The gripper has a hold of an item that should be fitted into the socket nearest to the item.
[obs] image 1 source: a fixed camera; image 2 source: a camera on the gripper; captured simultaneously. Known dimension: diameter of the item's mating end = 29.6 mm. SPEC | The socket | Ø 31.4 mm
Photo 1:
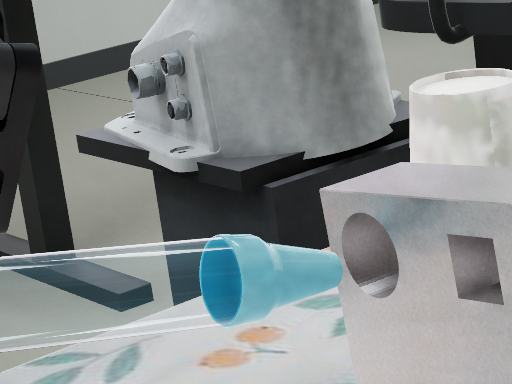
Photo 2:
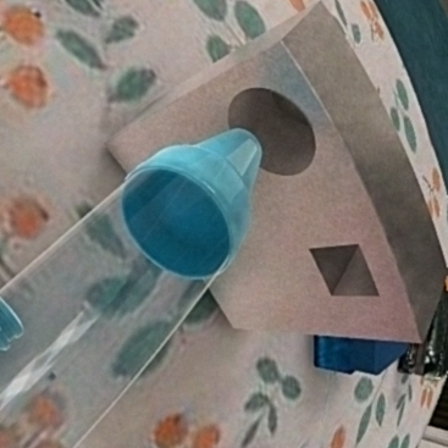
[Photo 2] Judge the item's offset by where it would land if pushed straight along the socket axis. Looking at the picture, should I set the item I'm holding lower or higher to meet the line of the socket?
lower

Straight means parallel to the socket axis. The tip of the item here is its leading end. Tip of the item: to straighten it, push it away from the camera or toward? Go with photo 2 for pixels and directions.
Toward

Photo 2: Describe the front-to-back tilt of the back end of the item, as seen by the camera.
Leaning toward the camera

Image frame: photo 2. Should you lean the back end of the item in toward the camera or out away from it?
away
